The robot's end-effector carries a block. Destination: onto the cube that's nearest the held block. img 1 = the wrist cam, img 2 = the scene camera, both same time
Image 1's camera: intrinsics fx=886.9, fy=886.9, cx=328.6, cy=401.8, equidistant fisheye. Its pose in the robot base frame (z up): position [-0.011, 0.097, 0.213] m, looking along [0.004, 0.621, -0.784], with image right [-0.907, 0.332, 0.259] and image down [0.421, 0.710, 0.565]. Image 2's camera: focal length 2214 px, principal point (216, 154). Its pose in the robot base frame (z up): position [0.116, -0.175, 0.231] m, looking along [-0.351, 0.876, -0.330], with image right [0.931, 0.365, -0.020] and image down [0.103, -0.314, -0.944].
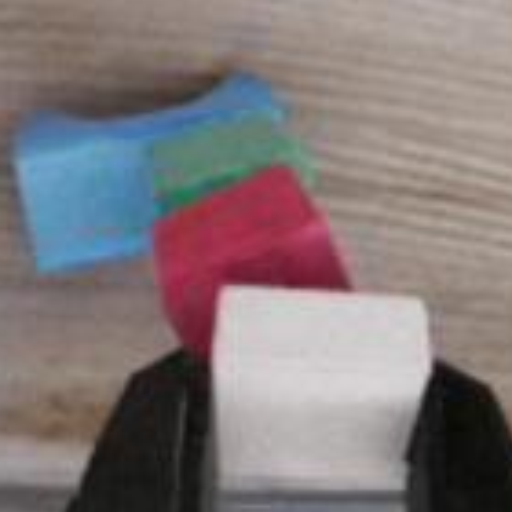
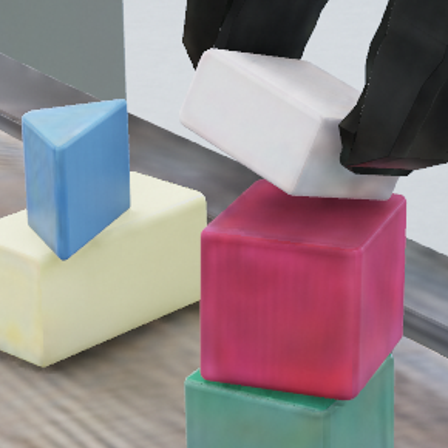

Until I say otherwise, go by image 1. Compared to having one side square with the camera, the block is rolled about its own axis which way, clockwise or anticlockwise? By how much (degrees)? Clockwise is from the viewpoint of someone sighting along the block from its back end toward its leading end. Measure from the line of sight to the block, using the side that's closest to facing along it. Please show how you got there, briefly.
Across its leading end, its midline runs from (219, 346) to (409, 356)
Square to the camera, that would run from (219, 350) to (410, 352)
So it's rolled about 4° clockwise
=> clockwise, 4°
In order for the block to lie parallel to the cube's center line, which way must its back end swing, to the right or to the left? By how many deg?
right, 19°
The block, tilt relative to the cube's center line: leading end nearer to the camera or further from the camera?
nearer
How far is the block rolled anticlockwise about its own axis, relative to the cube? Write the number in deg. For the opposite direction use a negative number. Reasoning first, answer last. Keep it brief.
Across its leading end, its midline runs from (219, 346) to (409, 356)
Matched to the cube, that would run from (227, 369) to (408, 331)
So it's rolled about 23° clockwise
=> -23
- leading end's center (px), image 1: (315, 351)
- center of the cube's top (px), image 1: (274, 331)
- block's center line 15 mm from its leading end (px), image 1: (314, 428)
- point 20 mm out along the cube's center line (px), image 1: (302, 398)
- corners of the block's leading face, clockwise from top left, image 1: (218, 281), (424, 294), (396, 410), (220, 401)
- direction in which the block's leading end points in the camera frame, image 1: [0.00, -0.80, 0.60]
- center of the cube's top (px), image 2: (304, 210)
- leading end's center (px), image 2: (282, 162)
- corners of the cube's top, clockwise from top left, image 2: (196, 230), (257, 174), (408, 191), (357, 250)
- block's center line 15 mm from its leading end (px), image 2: (313, 87)
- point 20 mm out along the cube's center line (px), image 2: (304, 104)
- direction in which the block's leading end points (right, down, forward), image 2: [-0.36, 0.90, 0.25]
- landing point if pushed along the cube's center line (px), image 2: (283, 205)
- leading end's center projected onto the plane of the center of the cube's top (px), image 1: (303, 325)
